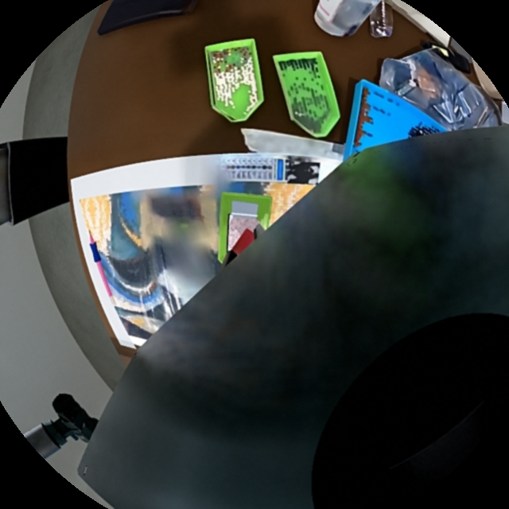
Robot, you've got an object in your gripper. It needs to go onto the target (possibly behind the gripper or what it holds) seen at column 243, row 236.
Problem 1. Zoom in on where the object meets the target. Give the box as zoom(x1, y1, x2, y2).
zoom(210, 180, 310, 280)
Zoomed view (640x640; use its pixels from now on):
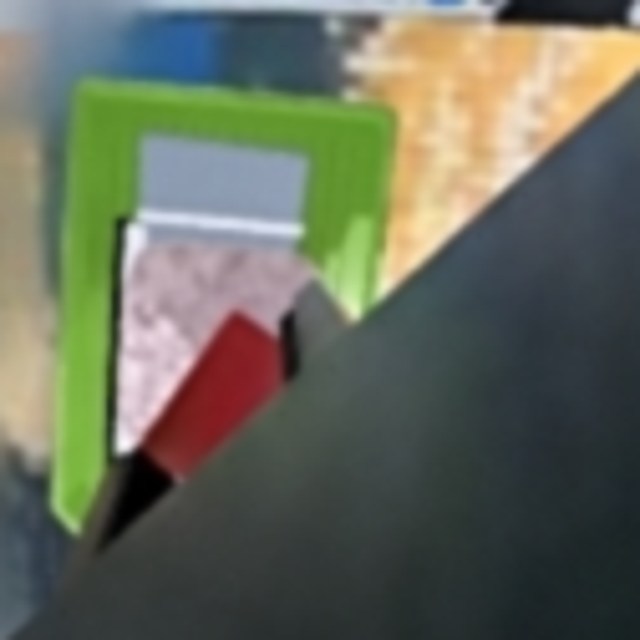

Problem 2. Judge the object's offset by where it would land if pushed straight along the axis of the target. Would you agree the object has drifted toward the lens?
Yes

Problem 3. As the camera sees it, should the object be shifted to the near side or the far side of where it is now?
the far side

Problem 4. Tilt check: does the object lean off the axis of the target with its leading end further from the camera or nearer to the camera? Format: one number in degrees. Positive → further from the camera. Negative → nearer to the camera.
6
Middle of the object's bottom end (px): x=259, y=429
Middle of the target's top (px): x=216, y=364
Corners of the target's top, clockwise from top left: x=131, y=253, x=318, y=273, x=296, y=470, x=120, y=450
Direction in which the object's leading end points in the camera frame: [-0.02, -0.34, 0.94]
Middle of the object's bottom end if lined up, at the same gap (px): x=190, y=456
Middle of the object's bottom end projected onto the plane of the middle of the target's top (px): x=275, y=341
